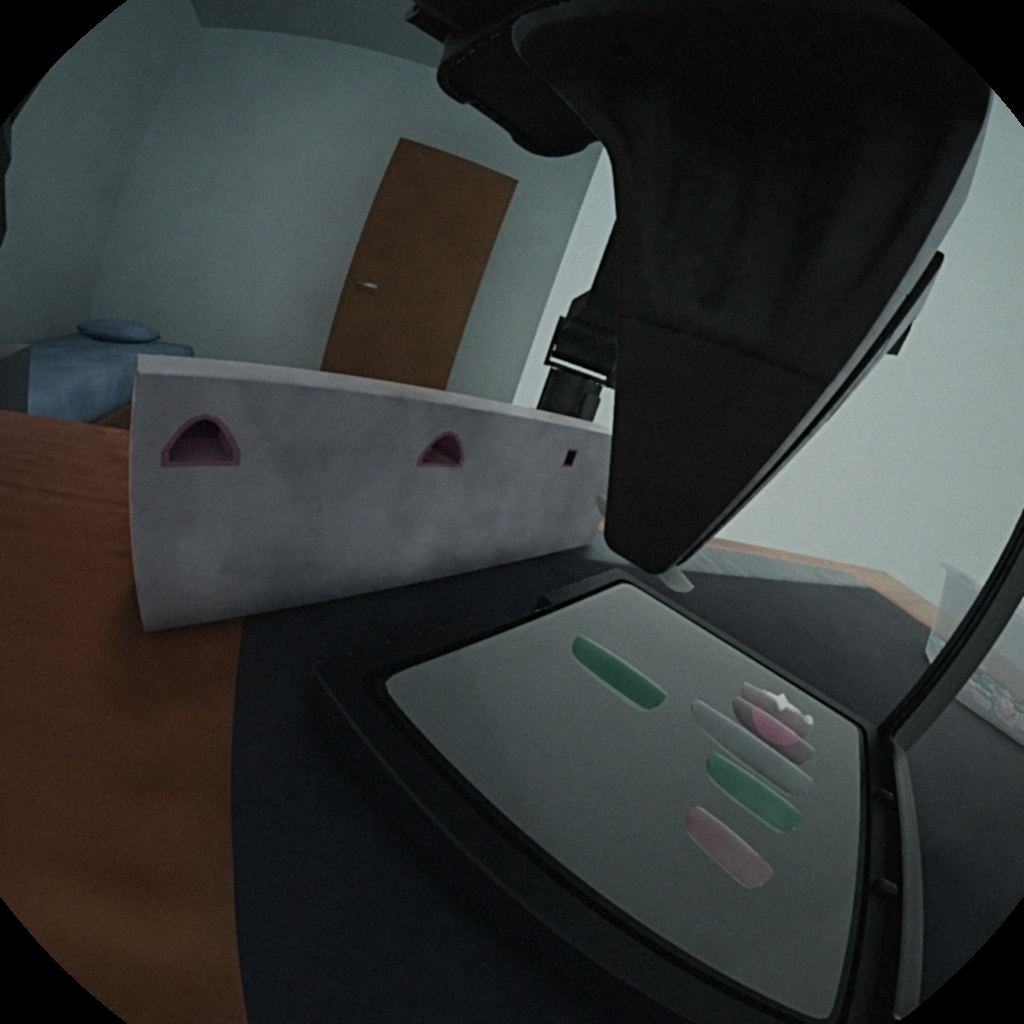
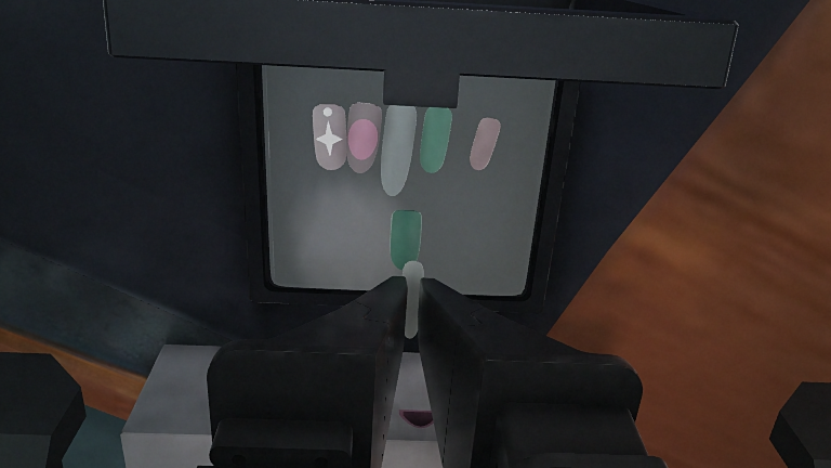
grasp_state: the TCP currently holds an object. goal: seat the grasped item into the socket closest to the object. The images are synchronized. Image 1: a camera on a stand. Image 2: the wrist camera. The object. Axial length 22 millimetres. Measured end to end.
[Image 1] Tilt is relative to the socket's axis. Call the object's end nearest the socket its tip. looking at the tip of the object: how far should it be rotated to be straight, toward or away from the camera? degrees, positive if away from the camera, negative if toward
+4°

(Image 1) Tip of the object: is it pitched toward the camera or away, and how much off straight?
Toward, 4°

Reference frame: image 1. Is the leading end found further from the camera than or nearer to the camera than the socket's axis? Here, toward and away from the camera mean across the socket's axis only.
further

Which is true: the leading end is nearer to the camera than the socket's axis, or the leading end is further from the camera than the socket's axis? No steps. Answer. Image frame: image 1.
further

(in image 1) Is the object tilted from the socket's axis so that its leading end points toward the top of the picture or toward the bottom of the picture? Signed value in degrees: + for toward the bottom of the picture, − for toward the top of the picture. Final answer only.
-15

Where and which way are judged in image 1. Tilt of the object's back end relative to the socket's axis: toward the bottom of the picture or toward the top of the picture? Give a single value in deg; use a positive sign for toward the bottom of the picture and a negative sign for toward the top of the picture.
+15

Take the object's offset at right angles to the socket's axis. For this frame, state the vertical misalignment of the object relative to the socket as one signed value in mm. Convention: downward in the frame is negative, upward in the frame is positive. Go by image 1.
+5.7 mm
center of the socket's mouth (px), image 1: (445, 449)
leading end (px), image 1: (597, 496)
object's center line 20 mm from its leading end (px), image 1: (682, 581)
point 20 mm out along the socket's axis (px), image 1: (515, 488)
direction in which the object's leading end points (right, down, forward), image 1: [-0.60, -0.67, 0.45]
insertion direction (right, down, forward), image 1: [-0.71, -0.44, 0.55]
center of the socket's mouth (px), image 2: (420, 419)
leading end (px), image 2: (409, 337)
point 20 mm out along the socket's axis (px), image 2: (424, 366)
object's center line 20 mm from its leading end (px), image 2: (413, 268)
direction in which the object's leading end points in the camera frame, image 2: [-0.05, 0.98, 0.20]
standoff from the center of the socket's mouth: 3.31 cm
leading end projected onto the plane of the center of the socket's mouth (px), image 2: (403, 429)
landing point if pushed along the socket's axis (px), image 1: (468, 430)

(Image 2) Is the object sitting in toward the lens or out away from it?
in

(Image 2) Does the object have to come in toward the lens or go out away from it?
out
